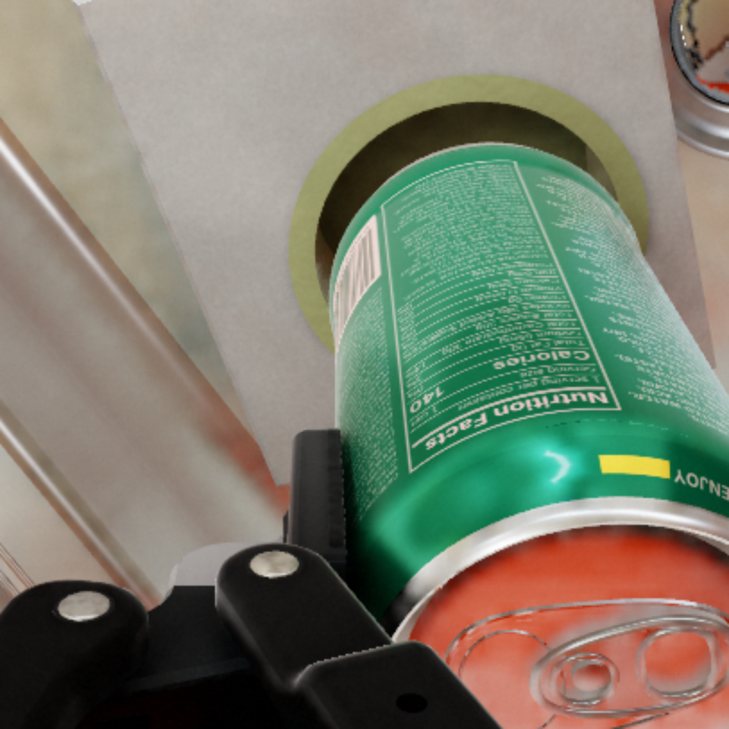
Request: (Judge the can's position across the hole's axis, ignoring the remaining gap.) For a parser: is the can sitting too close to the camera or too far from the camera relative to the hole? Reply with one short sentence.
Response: It is too close to the camera.

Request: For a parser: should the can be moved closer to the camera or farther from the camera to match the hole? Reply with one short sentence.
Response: It should be moved farther from the camera.
